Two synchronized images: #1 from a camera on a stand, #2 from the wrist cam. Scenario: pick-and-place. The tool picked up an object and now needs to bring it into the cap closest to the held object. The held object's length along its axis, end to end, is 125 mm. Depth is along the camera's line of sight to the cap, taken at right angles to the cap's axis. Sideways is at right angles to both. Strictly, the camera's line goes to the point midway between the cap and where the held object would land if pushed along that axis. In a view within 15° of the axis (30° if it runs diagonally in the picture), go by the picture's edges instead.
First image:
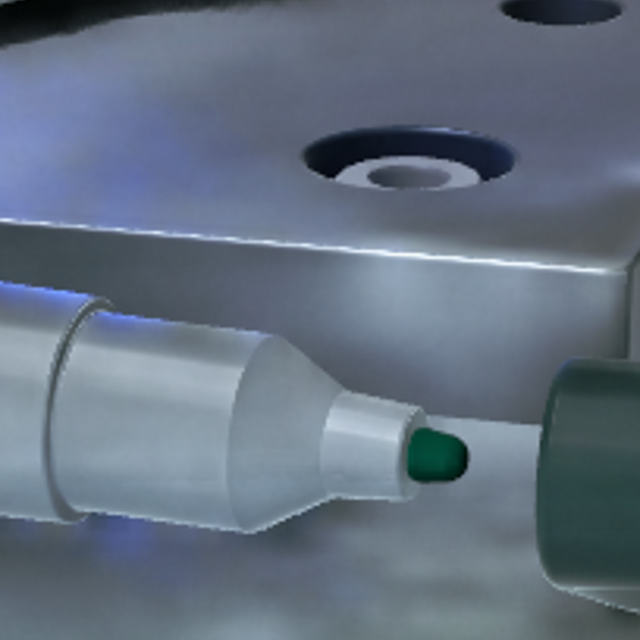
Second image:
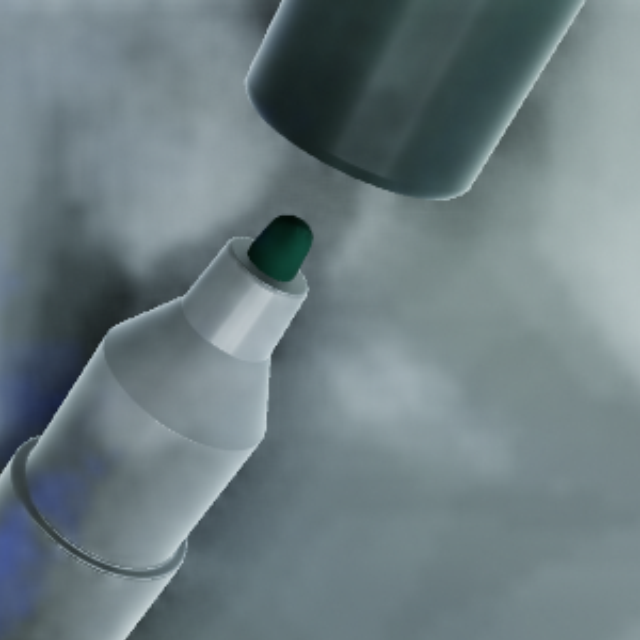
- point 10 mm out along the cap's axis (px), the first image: [426, 461]
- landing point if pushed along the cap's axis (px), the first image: [560, 467]
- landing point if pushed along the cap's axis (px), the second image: [348, 133]
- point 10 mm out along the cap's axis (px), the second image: [288, 258]
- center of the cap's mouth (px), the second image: [354, 135]
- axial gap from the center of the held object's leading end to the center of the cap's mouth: 7.0 mm
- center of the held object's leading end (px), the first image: [466, 460]
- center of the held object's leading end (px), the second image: [300, 221]
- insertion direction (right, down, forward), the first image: [0.96, 0.08, -0.26]
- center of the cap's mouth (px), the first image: [559, 471]
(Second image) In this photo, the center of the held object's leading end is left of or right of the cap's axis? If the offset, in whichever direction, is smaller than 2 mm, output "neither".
neither
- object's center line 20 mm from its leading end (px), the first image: [214, 427]
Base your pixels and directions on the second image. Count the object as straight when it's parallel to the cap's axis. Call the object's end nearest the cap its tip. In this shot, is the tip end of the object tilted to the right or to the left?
It's tilted to the right.
